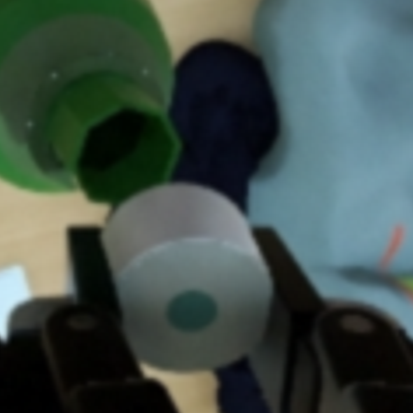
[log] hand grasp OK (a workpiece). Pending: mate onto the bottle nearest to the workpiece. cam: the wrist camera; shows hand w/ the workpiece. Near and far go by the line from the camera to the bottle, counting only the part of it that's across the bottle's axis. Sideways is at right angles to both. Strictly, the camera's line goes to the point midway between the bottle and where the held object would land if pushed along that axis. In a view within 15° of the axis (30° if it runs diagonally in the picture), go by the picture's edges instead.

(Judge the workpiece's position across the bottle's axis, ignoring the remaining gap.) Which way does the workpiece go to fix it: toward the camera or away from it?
Toward the camera, 13.7 mm.
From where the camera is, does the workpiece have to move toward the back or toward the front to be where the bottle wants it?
front
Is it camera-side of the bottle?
No.
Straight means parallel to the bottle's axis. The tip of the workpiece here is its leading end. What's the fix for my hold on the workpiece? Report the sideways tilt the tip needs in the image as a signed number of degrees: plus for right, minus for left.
-13.0°
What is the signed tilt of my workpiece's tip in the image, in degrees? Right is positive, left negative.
13.0°
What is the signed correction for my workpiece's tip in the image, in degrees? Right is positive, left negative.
-13.0°
